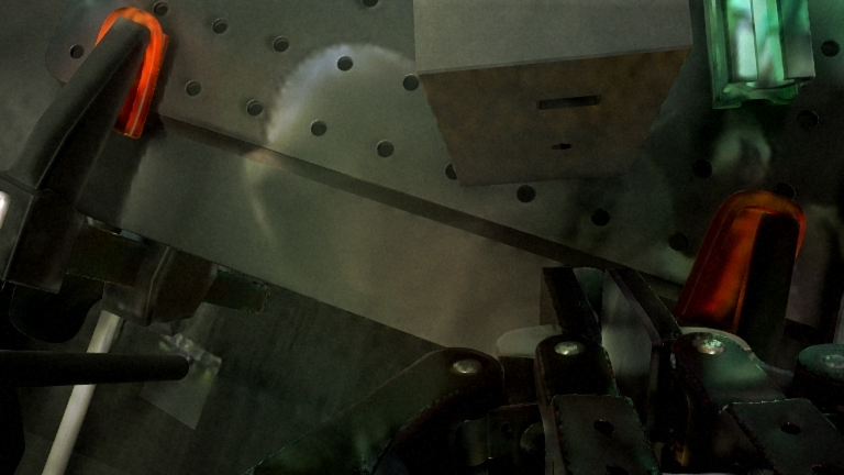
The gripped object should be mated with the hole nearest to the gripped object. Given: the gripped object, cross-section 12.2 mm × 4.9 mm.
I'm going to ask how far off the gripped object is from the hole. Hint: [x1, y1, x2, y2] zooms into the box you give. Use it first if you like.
[460, 40, 720, 300]
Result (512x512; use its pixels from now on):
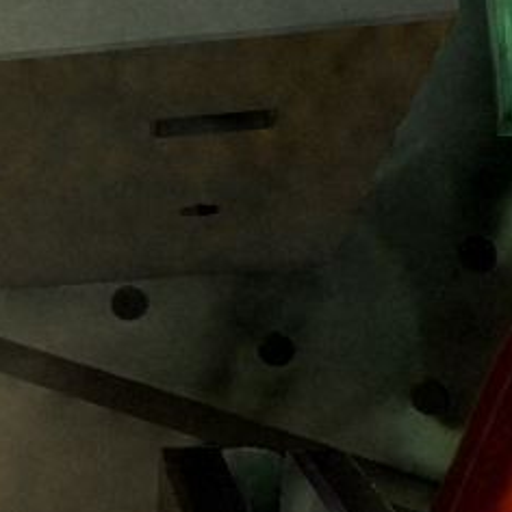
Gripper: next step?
Tilt the gripped object's rear end 3° away from the camera, pivoting on its leading end. Twist it 12° counterclockwise, as seen from its rear end. Move the gripped object 10.2 mm towards the camera. Then guide it straight in.
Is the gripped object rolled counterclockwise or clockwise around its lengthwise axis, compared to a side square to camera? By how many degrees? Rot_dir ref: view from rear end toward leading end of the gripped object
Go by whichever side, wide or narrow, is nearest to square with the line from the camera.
Clockwise, 16°
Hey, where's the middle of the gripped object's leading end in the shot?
[237, 451]
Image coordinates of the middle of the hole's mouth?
[213, 123]
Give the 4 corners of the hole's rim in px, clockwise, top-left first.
[156, 119], [273, 109], [268, 127], [155, 137]
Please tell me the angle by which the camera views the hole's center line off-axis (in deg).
70°
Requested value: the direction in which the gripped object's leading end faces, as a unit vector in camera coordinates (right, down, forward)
[-0.02, -0.97, 0.23]
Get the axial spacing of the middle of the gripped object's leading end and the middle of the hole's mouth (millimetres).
38.2 mm
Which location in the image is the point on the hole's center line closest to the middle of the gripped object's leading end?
[238, 440]
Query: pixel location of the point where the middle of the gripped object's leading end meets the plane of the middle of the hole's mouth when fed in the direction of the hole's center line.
[213, 151]
